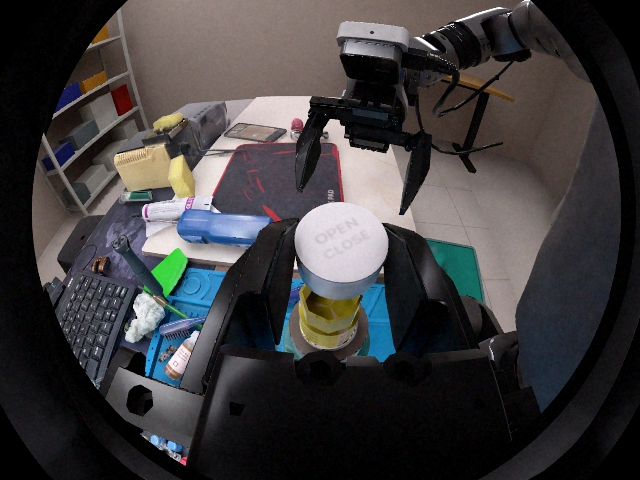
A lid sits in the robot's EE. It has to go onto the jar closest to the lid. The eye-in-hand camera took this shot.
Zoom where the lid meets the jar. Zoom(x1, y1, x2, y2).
zoom(260, 200, 410, 350)
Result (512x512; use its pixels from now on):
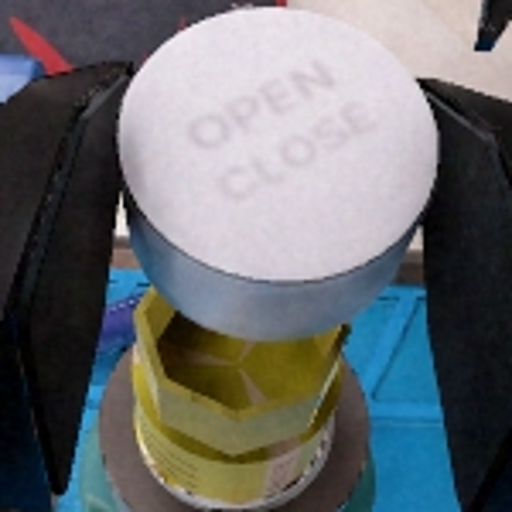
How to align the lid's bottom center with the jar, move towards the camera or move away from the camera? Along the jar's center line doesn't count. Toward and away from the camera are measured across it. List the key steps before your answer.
Bottom at (268, 206), jar at (242, 320)
Gap along the axis ≈ 21.7 mm
Pushed straight on, it lands at (257, 295)
Its miss has a component of 25.9 px away from the camera
Scale that way ≈ 6.17 px/mm
Offset = 25.9 / 6.17 = 4.2 mm
So: Towards
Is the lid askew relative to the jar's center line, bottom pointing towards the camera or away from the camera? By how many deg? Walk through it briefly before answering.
If it were straight, the lid would be seen about 36° from end-on
It's seen about 28° from end-on
Its top leans 36 - 28 = 8° towards the camera, so its bottom points away from the camera
So: Away, 8°
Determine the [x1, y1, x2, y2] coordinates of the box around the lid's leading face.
[126, 89, 408, 342]
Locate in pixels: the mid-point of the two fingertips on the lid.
(274, 85)
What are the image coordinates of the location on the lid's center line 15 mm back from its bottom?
(278, 140)
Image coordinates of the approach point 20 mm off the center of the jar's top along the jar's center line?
(251, 241)
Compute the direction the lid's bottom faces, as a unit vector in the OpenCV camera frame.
[0.00, 0.53, 0.85]
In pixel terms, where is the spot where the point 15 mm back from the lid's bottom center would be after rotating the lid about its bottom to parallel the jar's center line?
(279, 124)
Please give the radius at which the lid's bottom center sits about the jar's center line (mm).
4.5 mm
